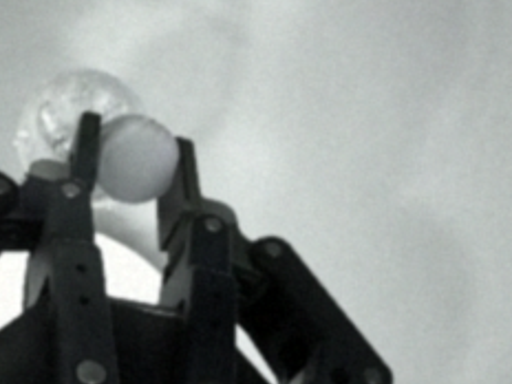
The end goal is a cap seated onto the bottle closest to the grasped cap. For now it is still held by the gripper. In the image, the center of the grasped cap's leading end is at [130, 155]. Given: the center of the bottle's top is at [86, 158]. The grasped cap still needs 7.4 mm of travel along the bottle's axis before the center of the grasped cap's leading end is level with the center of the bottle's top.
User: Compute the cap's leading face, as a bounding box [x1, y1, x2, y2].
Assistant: [87, 113, 172, 197]
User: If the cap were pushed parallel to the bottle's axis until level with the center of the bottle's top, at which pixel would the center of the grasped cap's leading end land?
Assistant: [128, 152]
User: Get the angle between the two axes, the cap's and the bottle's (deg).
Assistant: 4
